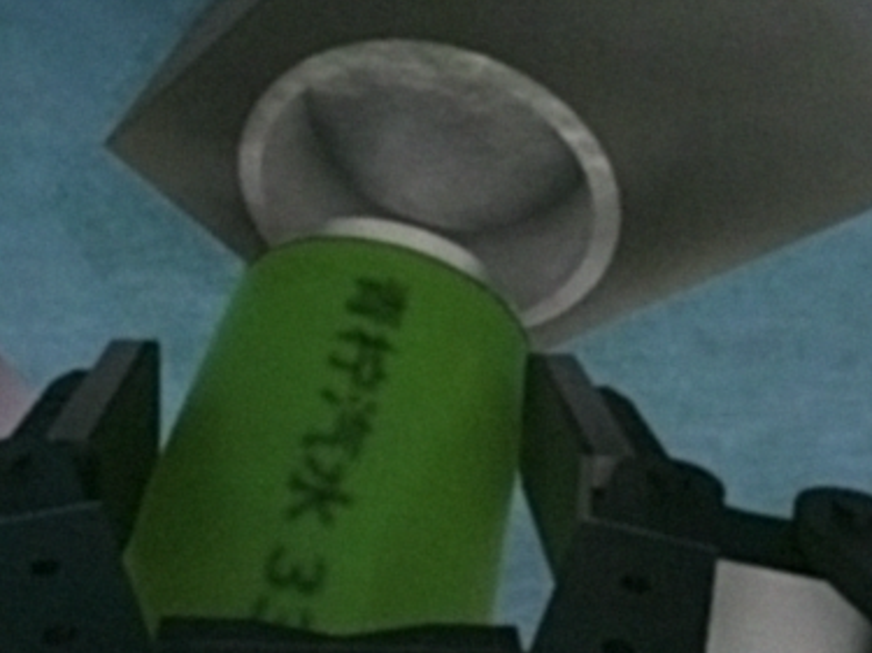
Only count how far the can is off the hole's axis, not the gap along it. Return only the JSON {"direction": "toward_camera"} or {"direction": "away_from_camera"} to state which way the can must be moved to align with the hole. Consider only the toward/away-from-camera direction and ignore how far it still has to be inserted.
{"direction": "toward_camera"}
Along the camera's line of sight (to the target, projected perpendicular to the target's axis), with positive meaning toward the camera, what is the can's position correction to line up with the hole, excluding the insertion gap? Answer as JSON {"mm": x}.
{"mm": 21}
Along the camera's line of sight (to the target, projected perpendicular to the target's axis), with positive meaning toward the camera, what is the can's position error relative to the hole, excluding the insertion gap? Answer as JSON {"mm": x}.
{"mm": -21}
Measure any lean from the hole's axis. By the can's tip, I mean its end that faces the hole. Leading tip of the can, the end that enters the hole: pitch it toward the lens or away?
Away
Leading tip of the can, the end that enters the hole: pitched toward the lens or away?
Toward the lens
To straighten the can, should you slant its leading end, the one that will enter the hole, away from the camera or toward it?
away
